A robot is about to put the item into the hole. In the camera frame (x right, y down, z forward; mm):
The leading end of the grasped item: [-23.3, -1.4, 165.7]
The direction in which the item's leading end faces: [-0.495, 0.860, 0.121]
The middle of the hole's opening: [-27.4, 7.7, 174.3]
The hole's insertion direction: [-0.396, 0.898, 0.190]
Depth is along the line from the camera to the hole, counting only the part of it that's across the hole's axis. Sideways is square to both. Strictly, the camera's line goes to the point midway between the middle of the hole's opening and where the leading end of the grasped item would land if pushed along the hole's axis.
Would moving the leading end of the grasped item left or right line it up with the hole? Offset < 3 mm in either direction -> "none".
none
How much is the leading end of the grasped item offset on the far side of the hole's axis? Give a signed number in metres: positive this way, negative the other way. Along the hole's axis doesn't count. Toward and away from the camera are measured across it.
-0.0064
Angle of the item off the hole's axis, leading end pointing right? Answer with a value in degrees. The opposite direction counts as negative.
-7
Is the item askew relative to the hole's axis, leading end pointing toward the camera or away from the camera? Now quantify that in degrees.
Toward, 3°
